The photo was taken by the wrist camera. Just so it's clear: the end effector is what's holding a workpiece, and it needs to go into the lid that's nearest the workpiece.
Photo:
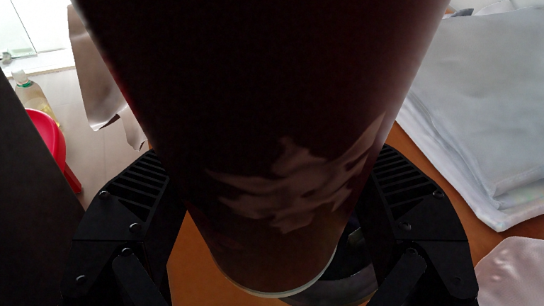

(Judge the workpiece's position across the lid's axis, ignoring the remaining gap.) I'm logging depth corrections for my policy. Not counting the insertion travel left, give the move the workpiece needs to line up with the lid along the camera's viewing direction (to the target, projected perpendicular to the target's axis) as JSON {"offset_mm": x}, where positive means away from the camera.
{"offset_mm": 20}
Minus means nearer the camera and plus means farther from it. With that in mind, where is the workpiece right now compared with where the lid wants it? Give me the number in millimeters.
-20 mm
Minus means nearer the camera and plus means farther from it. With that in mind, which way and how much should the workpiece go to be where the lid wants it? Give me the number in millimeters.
+20 mm
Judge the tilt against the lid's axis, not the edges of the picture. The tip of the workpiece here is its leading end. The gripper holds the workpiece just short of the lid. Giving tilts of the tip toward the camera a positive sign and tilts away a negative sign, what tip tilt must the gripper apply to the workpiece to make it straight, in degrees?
+8°
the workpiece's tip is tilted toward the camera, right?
no
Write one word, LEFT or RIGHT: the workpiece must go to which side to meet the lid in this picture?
RIGHT
